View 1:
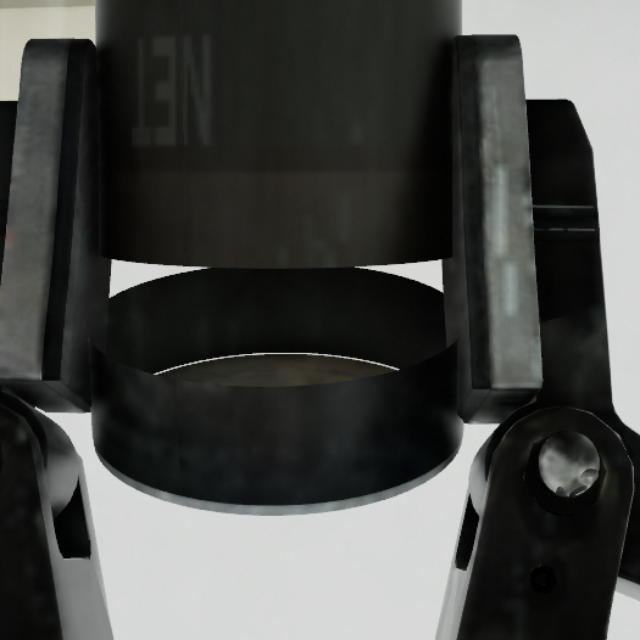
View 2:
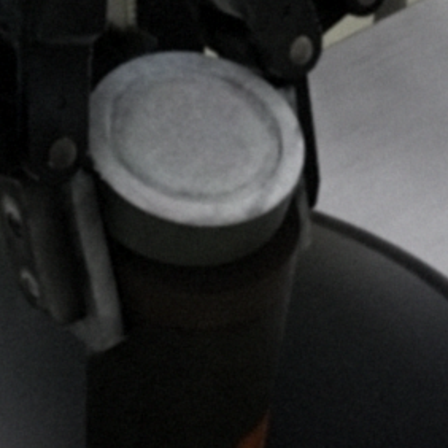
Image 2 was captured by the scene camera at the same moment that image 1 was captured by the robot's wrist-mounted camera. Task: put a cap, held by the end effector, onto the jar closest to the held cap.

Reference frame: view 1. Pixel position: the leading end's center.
(275, 315)
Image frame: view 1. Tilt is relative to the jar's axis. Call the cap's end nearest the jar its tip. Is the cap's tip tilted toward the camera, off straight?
Yes.
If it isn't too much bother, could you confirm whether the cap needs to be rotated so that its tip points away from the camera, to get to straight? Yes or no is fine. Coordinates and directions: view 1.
Yes
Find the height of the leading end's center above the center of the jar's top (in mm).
6.5
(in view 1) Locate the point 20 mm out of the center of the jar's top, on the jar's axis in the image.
(281, 431)
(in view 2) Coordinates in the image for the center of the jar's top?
(194, 214)
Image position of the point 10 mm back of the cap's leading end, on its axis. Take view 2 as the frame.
(192, 143)
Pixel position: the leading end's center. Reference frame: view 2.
(182, 177)
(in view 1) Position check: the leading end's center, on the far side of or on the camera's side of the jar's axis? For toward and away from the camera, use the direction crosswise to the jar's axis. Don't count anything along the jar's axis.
camera's side
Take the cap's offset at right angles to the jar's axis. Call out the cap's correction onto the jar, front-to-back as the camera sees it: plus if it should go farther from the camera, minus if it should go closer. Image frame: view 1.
+4.1 mm
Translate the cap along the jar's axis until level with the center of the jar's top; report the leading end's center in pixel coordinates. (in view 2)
(180, 202)
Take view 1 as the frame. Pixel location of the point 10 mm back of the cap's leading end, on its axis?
(277, 402)
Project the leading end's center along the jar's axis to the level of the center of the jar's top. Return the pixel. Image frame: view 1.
(274, 255)
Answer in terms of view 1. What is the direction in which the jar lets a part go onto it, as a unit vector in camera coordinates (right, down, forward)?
[-0.01, -1.00, -0.01]
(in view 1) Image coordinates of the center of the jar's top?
(279, 252)
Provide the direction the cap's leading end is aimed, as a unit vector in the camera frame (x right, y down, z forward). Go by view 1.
[-0.02, -0.98, -0.20]
